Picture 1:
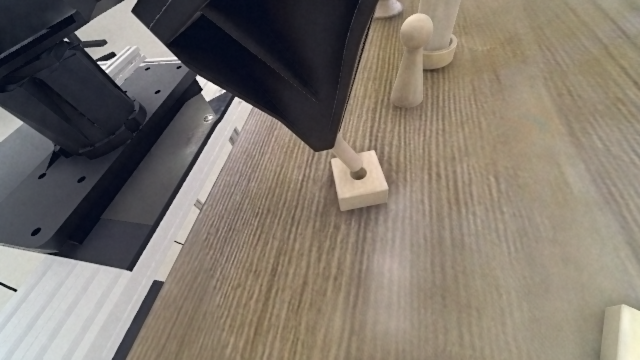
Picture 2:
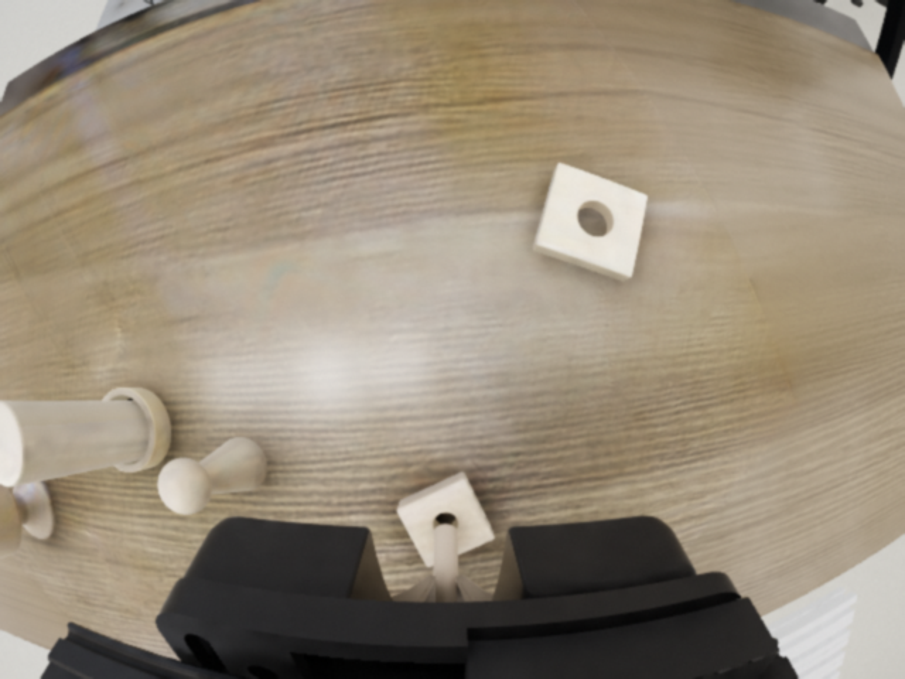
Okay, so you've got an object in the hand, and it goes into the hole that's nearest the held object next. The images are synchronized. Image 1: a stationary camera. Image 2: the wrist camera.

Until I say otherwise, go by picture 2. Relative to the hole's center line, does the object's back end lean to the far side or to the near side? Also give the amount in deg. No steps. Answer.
33 degrees to the far side
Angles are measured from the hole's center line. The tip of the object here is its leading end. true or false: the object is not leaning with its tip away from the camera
true
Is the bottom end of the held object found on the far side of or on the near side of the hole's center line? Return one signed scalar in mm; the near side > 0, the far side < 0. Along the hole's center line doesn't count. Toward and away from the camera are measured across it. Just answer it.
-0.4
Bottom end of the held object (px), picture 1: (357, 166)
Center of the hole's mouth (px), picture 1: (358, 172)
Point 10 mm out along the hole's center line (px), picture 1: (357, 162)
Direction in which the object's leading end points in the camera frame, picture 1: [0.64, 0.58, 0.51]
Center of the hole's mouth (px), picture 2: (445, 524)
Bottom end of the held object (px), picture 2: (445, 530)
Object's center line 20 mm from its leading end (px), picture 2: (445, 573)
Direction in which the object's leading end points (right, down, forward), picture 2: [0.00, -0.46, 0.89]
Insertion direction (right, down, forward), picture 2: [-0.02, 0.10, 1.00]
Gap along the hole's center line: 6.1 mm
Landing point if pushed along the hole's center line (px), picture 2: (445, 525)
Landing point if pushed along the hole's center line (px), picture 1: (357, 172)
